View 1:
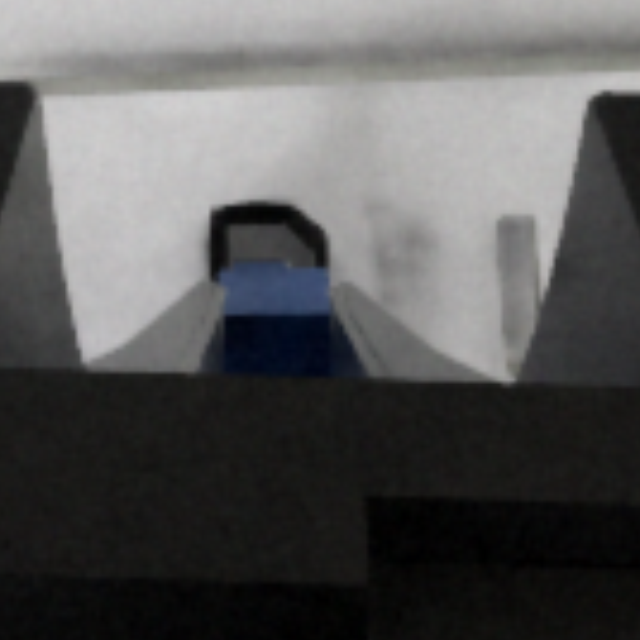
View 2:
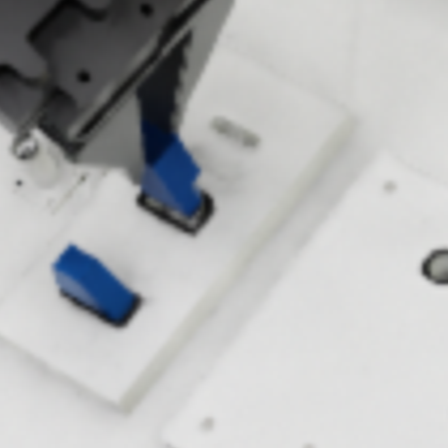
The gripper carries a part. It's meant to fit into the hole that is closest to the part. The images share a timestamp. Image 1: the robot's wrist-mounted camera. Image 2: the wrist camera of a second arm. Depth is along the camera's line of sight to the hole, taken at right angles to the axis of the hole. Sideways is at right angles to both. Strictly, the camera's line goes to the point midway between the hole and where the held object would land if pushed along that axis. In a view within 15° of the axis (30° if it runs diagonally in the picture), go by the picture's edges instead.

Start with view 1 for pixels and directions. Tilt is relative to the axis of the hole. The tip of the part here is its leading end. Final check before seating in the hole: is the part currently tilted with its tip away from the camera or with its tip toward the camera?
It is tilted with its tip 5° away from the camera.

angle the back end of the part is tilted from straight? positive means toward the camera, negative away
+5°

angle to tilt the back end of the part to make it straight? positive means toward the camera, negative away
-5°

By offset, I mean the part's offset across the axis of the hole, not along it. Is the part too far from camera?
Yes

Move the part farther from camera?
No
